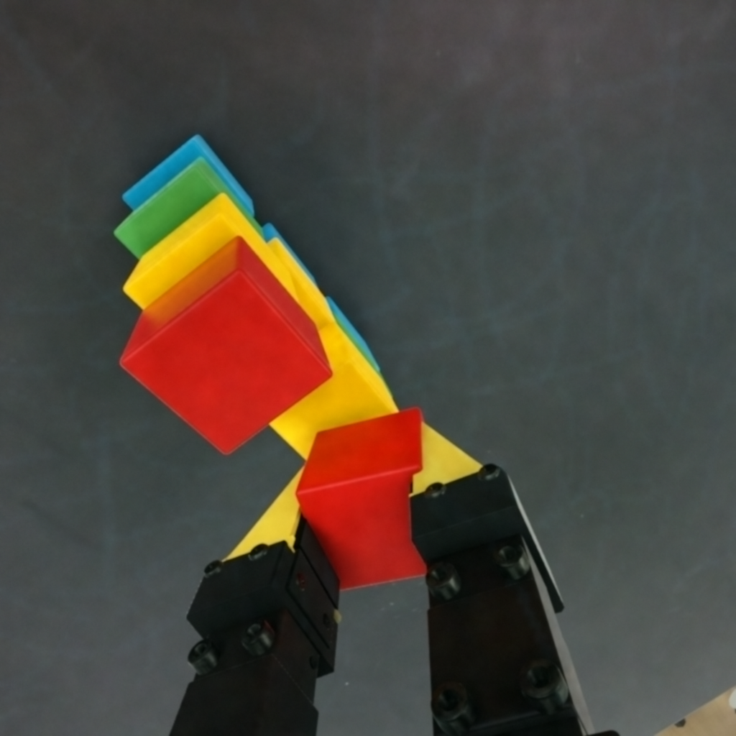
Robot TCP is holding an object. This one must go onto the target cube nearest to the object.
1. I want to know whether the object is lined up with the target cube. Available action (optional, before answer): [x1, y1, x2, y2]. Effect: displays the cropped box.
[180, 260, 550, 630]
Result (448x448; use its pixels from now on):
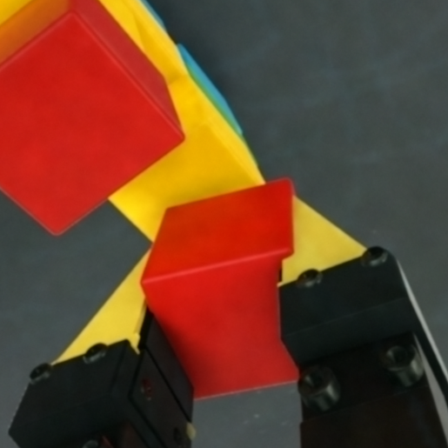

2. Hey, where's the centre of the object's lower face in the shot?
(244, 246)

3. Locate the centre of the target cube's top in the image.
(192, 198)

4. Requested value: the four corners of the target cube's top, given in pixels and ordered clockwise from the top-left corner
(102, 195), (207, 118), (276, 201), (179, 270)

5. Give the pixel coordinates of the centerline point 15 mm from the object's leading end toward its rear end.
(241, 284)

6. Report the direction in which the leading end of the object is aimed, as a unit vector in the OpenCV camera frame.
[0.08, -0.36, 0.93]

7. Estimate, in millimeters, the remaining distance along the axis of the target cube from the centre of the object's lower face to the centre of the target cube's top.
11 mm

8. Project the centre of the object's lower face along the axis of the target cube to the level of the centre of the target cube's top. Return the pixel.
(234, 220)

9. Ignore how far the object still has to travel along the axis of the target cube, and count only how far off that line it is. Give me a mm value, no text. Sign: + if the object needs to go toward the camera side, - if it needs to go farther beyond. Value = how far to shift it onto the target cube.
10

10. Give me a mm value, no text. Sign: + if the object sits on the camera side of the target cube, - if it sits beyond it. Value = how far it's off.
-10

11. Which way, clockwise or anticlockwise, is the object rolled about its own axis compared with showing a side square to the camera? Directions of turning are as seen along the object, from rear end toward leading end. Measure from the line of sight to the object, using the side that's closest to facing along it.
Anticlockwise

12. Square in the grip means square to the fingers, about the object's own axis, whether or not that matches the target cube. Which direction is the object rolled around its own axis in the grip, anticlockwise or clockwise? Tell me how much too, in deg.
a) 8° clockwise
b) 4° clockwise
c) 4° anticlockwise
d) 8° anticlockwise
a

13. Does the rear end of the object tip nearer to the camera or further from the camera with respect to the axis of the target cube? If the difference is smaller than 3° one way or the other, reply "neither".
Nearer

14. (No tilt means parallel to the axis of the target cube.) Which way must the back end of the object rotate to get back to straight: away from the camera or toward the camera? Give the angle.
Away from the camera, 11°

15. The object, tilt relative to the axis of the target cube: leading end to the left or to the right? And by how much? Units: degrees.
15° right

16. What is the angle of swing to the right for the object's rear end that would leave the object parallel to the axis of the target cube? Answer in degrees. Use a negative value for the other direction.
+15

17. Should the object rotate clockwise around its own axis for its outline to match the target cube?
No
